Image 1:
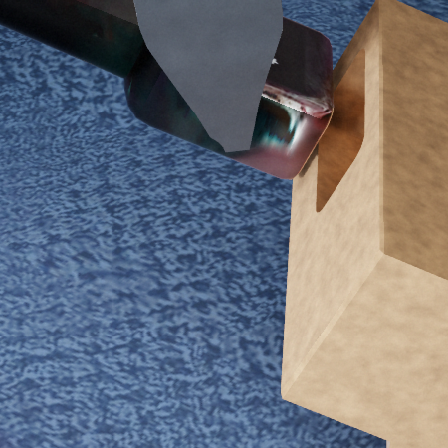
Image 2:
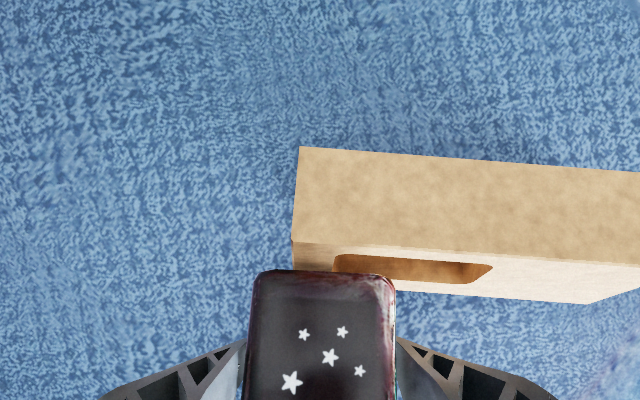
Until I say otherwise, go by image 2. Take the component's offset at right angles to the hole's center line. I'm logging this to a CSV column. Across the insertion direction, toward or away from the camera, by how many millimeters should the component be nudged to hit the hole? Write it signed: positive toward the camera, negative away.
8
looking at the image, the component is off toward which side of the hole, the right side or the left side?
the left side
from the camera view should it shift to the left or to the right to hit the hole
to the right
